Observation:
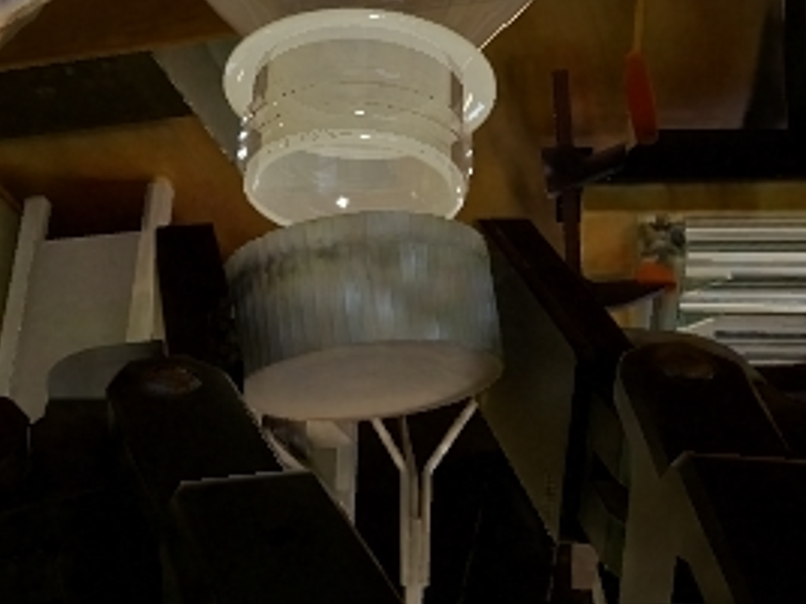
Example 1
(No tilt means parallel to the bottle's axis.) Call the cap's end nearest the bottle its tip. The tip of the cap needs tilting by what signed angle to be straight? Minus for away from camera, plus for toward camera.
-3°
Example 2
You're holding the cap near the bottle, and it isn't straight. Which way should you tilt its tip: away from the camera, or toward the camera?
away
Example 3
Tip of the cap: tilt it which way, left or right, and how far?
10° to the right
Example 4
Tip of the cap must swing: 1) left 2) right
2
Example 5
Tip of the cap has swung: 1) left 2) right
1
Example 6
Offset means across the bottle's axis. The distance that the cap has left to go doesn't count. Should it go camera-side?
Yes.
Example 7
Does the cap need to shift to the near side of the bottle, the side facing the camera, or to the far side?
near
